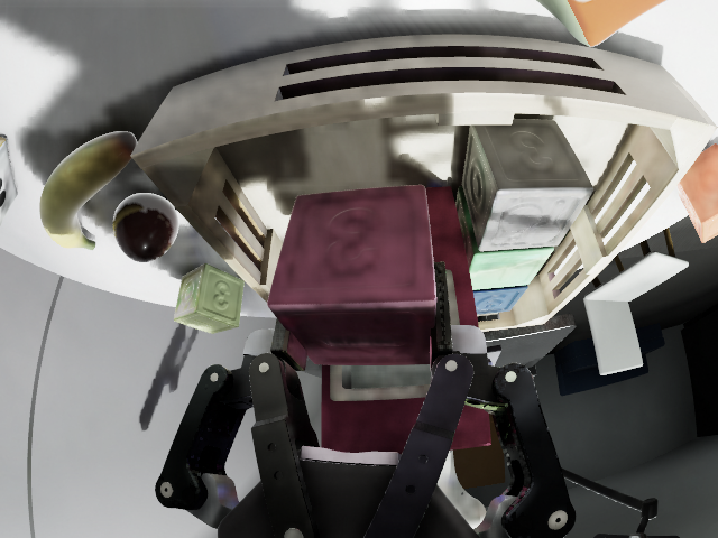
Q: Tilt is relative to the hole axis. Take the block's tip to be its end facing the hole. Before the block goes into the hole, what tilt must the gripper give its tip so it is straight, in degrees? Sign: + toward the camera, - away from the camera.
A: -10°

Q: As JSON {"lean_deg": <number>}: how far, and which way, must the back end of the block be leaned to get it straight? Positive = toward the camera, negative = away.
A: {"lean_deg": 10}

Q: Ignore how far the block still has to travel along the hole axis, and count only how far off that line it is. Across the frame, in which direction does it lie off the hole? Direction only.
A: left

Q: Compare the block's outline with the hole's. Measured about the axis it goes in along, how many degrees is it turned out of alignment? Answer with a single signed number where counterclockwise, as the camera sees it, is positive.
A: -3 degrees

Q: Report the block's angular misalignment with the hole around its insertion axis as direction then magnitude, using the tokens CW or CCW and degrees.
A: CW 3

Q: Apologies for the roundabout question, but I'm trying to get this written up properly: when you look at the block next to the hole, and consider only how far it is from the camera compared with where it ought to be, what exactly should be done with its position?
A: Move it closer to the camera
